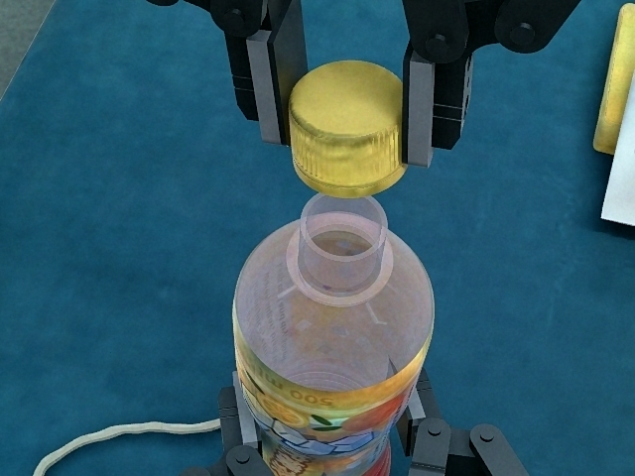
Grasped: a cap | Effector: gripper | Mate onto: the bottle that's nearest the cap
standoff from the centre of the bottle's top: 34 mm
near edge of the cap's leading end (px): [344, 198]
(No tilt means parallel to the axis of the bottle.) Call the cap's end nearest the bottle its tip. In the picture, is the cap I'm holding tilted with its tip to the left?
No
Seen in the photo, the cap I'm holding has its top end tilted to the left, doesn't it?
Yes
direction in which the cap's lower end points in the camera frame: [0.06, 0.64, 0.76]
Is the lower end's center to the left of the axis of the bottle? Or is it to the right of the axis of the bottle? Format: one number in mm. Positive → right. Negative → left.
-1
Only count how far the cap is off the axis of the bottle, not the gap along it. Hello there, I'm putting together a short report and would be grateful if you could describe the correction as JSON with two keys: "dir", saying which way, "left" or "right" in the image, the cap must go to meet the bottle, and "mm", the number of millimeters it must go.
{"dir": "right", "mm": 1}
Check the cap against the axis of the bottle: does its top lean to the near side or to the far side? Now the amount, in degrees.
far side, 8°
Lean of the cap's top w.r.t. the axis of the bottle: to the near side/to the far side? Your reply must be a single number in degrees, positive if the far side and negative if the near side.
+8
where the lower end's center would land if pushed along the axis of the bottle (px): [342, 222]
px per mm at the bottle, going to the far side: 3.0
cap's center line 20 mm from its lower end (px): [348, 97]
